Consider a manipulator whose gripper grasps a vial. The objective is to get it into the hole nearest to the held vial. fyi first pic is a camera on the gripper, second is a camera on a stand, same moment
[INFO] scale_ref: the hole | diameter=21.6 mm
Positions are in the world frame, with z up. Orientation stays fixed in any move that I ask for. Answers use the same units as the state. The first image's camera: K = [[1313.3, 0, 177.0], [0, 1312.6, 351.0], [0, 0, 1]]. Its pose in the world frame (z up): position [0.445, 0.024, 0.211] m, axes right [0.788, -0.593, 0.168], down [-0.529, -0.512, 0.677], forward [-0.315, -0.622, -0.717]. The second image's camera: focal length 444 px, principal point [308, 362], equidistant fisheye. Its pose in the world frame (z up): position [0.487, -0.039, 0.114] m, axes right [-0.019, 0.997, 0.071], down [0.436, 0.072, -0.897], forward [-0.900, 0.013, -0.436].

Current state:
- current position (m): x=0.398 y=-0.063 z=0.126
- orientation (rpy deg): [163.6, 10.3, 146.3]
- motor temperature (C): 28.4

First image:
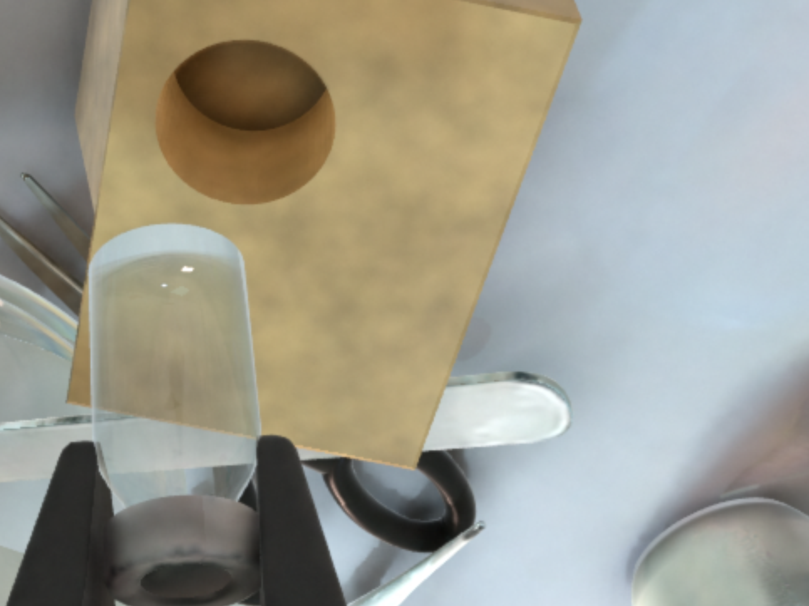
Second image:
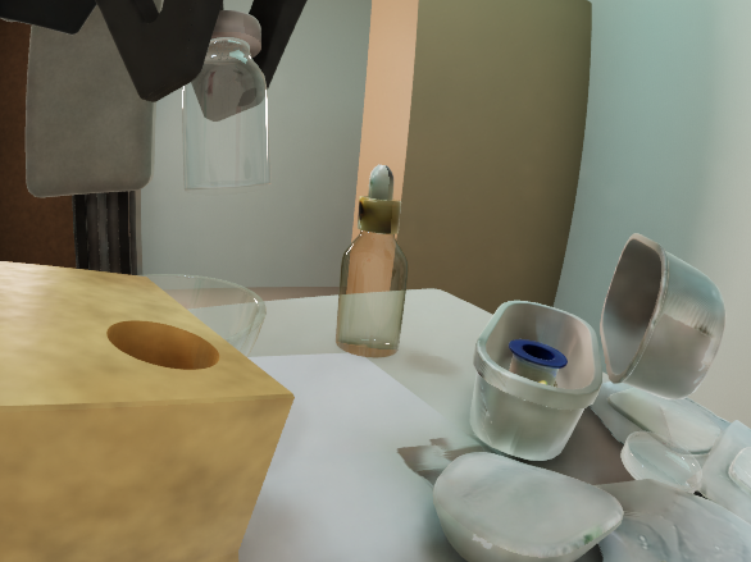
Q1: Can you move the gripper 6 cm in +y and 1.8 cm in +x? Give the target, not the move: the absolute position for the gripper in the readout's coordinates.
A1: x=0.416 y=-0.003 z=0.126
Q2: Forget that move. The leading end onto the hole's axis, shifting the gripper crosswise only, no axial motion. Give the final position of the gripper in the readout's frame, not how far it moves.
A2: x=0.404 y=-0.065 z=0.127
